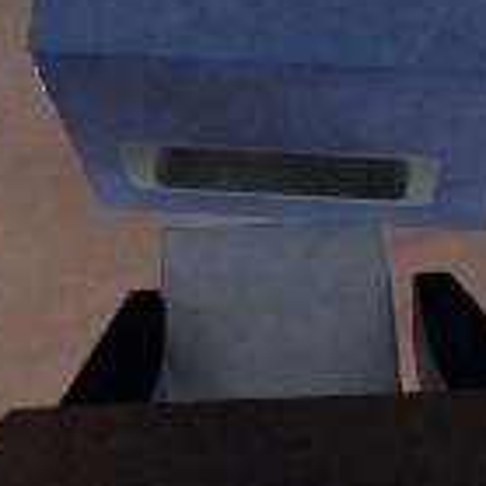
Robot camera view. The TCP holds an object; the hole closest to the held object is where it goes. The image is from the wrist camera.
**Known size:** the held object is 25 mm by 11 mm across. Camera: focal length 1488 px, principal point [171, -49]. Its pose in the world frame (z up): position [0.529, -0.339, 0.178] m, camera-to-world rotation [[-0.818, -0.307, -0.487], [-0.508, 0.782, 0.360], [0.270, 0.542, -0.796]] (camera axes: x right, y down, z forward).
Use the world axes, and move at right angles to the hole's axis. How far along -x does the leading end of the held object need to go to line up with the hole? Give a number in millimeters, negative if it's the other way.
3.4
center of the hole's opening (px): [278, 174]
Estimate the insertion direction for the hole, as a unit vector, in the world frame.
[0.00, -0.59, -0.80]
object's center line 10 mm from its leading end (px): [277, 320]
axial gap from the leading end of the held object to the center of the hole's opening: 8.1 mm
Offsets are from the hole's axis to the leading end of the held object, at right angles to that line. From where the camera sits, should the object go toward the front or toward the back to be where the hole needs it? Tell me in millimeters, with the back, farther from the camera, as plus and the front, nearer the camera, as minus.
+5.1 mm
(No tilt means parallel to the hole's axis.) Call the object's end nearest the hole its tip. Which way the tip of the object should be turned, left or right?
It should be turned to the right.
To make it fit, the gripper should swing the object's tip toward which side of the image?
Right
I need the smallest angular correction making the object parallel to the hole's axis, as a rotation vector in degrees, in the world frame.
[-3, 5, -4]
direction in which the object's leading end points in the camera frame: [-0.03, -0.91, 0.41]
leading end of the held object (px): [272, 230]
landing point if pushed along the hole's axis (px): [276, 160]
